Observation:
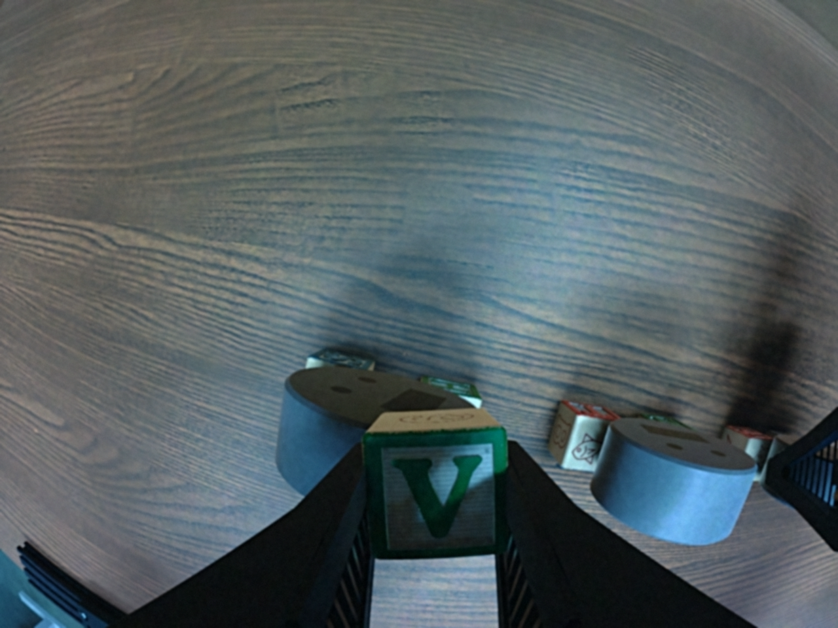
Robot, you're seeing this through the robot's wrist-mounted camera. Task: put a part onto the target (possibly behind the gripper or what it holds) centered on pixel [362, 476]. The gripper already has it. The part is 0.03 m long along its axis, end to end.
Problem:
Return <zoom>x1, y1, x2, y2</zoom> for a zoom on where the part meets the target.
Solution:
<zoom>240, 220, 570, 550</zoom>
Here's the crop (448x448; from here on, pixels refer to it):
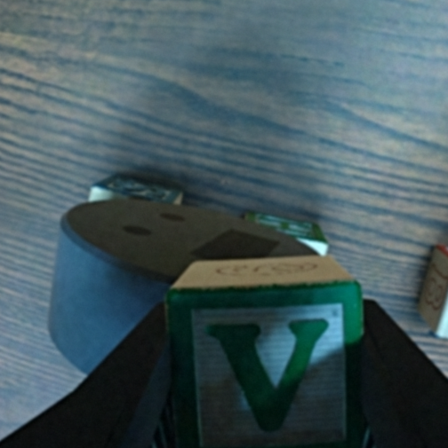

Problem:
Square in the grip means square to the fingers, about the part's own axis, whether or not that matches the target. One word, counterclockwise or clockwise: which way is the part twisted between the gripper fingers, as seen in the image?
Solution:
counterclockwise

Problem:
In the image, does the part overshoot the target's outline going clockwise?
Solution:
No.

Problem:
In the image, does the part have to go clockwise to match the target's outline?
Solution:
Yes.

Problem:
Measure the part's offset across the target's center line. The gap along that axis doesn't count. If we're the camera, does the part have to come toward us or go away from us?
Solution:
away from us

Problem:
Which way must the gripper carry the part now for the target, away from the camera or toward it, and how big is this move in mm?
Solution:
Away from the camera, 10.9 mm.

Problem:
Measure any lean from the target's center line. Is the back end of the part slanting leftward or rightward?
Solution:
It slants leftward.

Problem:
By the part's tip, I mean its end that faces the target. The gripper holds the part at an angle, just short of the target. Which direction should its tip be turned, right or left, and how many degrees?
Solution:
Left, 2 degrees

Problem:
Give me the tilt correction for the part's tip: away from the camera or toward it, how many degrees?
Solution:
Toward the camera, 9°

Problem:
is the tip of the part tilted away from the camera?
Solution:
yes

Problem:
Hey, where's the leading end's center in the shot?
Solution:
(264, 328)

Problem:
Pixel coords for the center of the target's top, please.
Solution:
(165, 348)

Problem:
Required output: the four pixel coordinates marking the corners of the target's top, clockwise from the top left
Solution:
(137, 272), (218, 290), (192, 415), (118, 397)

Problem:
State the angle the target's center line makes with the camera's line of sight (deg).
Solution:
28 degrees

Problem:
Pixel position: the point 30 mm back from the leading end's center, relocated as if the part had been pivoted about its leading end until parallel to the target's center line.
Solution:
(267, 405)

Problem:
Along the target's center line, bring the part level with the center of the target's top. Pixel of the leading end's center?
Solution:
(264, 320)
